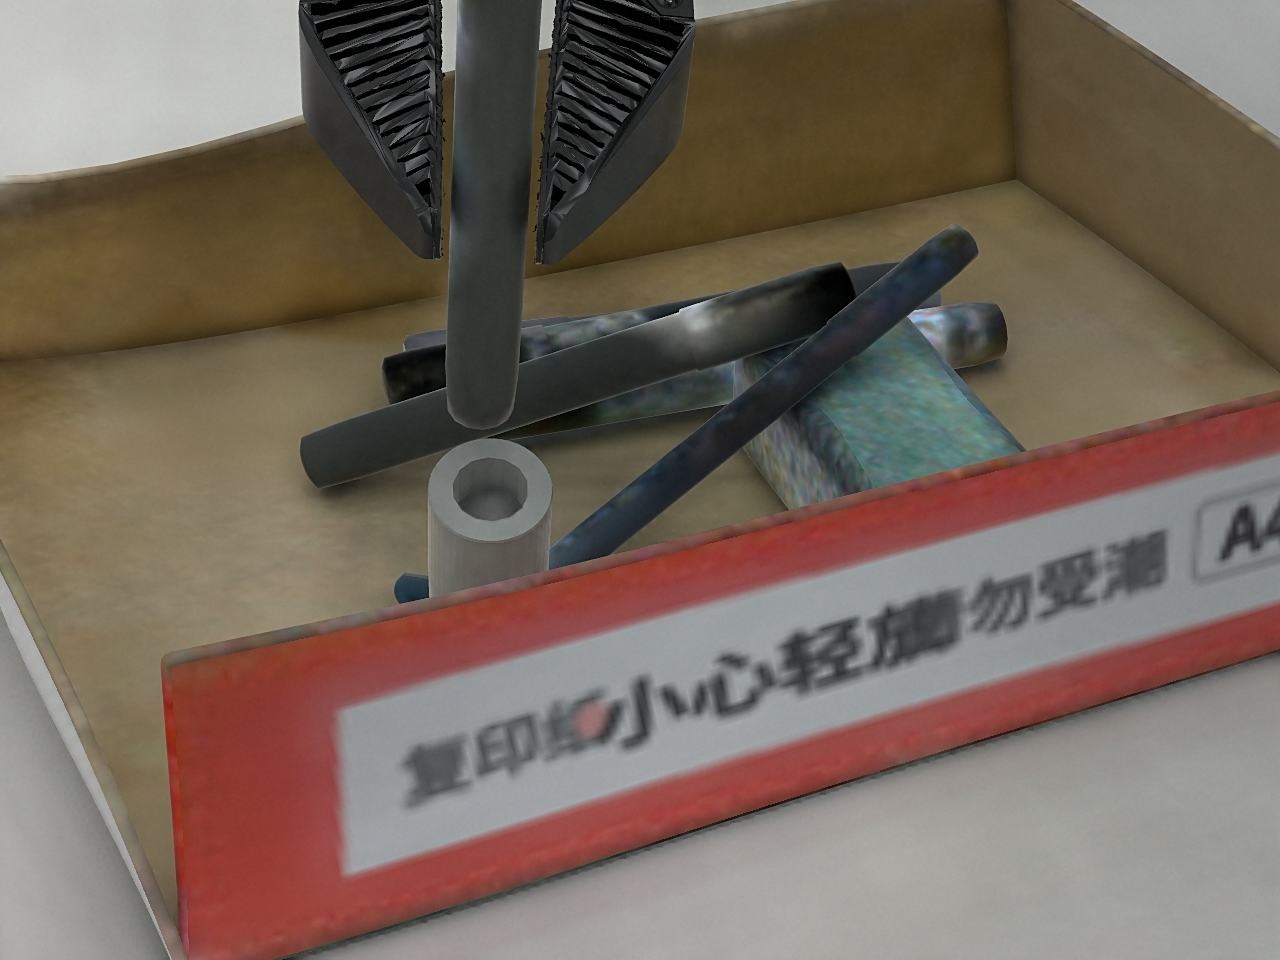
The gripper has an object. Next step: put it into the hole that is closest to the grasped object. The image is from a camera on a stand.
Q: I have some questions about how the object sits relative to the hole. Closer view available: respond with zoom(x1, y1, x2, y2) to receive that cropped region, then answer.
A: zoom(310, 210, 660, 560)
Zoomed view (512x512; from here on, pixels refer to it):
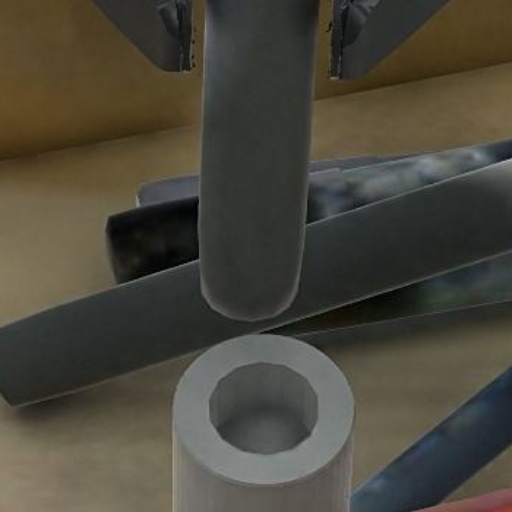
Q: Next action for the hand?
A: Swing the object's tail end 6° to the near side, pivoting on its leading end. Move the object 2.6 mm right and 6.3 mm to the near side. Then push it straight in.
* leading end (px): (248, 292)
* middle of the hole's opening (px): (264, 408)
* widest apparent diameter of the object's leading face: 96 px
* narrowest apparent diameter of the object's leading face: 72 px
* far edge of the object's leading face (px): (249, 255)
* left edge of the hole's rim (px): (207, 406)
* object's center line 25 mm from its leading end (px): (254, 168)
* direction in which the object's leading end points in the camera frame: [-0.08, 0.64, 0.76]
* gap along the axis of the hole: 19.6 mm
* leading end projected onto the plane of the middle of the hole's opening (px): (246, 370)
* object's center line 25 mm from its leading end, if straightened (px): (251, 184)
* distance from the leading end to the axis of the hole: 6.8 mm
